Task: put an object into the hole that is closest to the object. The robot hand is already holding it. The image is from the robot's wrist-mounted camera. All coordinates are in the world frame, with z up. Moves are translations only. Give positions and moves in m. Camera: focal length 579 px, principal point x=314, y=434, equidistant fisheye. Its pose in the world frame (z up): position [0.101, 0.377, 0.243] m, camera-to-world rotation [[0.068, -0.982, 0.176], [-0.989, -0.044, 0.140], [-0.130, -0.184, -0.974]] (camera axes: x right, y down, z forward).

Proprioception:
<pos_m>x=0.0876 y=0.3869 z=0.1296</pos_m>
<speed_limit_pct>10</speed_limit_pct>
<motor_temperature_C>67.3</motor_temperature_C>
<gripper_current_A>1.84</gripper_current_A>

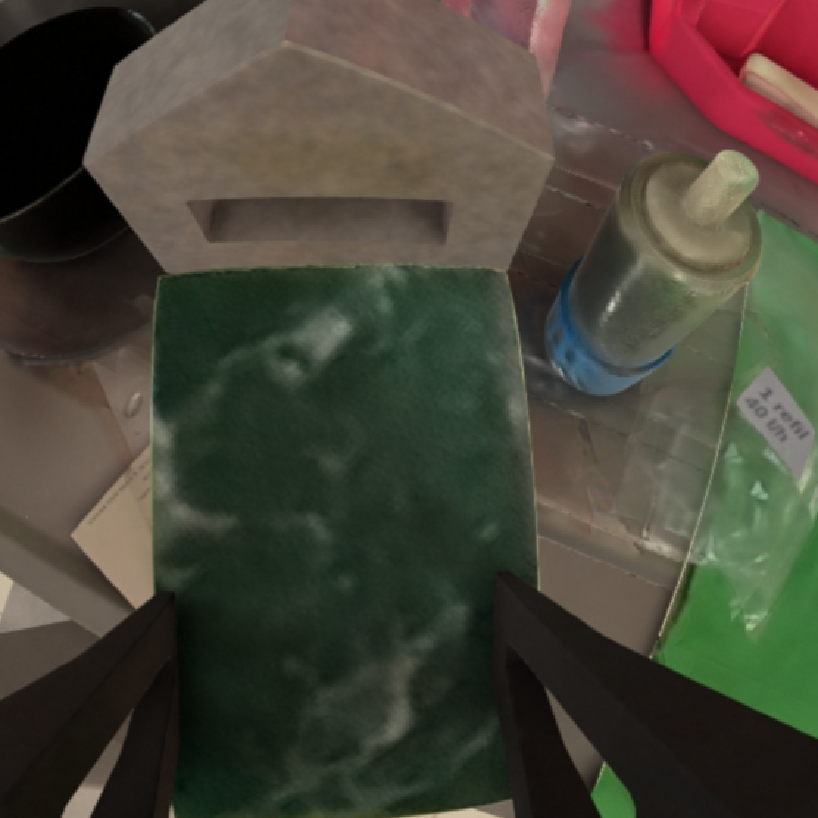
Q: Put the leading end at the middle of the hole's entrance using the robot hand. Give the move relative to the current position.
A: x=0.0355 y=0.0088 z=-0.0300
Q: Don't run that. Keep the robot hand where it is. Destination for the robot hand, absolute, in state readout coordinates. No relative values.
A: x=0.0876 y=0.3869 z=0.1296
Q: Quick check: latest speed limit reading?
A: 10%
